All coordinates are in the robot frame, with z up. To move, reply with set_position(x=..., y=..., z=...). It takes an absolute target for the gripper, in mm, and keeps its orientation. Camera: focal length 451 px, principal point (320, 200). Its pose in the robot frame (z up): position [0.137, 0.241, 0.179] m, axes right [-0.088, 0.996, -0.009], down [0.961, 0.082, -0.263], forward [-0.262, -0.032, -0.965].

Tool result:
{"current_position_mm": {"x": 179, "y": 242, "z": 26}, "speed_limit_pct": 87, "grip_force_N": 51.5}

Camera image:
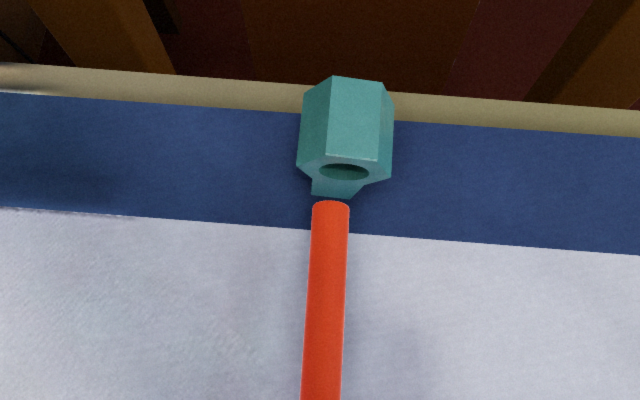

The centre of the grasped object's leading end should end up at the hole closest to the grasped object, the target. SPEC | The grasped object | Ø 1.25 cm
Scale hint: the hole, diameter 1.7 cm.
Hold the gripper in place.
set_position(x=179, y=242, z=26)
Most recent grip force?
51.5 N
